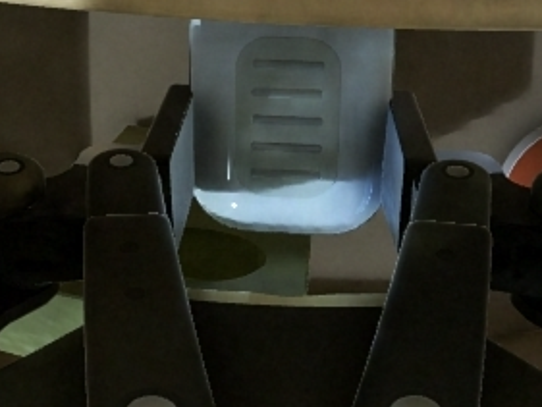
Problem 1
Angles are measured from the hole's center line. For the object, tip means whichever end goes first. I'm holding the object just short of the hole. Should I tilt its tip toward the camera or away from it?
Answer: Away from the camera.
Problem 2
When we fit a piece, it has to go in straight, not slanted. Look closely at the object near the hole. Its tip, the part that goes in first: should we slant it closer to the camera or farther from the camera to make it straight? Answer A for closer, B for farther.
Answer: B
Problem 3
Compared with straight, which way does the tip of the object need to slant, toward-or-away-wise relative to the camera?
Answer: Away from the camera
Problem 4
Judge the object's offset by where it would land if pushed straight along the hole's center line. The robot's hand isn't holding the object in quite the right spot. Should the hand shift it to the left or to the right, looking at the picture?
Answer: It should shift it to the left.
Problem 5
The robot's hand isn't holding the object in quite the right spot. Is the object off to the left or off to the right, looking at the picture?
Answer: It's off to the right.
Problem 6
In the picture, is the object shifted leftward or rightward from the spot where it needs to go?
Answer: It's shifted rightward.
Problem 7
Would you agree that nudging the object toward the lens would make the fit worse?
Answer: No
